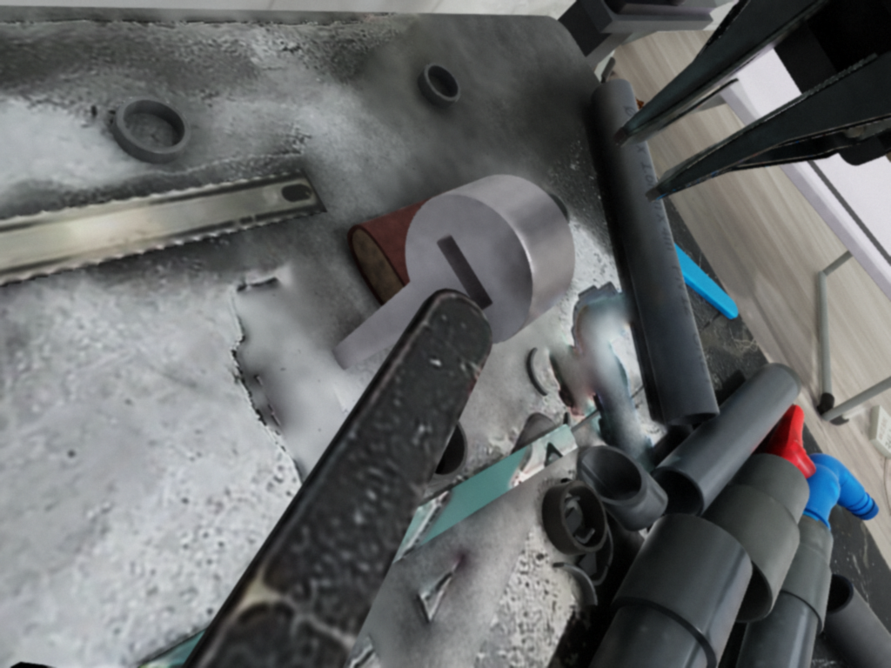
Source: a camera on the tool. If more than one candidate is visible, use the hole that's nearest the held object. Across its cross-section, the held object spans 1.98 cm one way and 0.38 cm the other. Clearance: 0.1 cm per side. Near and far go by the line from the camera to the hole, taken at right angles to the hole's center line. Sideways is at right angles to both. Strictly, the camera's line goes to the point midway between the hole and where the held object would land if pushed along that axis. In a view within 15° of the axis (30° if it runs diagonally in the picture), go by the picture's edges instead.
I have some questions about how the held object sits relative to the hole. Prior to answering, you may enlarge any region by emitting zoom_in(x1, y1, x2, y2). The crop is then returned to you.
zoom_in(260, 140, 710, 590)
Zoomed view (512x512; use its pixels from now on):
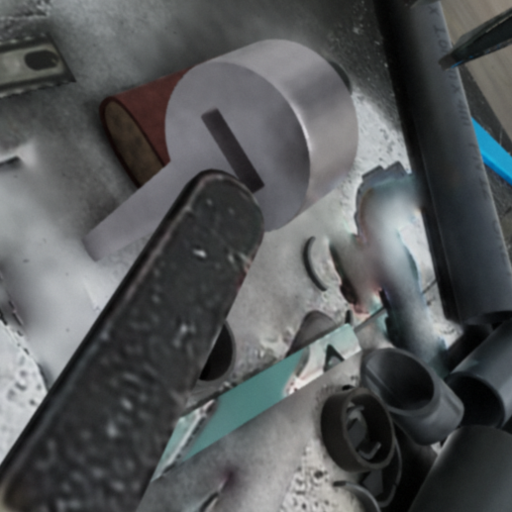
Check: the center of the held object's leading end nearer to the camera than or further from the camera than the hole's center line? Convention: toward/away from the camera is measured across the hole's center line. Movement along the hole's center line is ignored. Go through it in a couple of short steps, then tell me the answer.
Leading end at (238, 187), hole at (232, 151)
Gap along the axis ≈ 8.0 mm
Pushed straight in, it lands at (259, 174)
Its miss has a component of 11.8 px nearer to the camera
Scale that way ≈ 3.29 px/mm
Offset = 11.8 / 3.29 = 3.6 mm
Answer: nearer
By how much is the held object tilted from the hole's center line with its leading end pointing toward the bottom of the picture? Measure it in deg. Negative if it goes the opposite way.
-18
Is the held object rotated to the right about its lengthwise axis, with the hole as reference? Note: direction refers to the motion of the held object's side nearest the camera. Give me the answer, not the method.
no
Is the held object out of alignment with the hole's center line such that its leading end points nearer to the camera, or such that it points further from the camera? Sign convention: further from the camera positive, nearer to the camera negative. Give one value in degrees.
+8
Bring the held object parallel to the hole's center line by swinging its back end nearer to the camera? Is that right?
no
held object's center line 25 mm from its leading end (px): (198, 259)
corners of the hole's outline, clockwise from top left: (199, 116), (214, 104), (265, 186), (249, 196)
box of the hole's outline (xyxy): [199, 104, 265, 196]
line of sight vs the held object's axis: 40°
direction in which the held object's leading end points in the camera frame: [0.34, -0.59, 0.73]
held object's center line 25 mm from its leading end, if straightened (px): (163, 233)
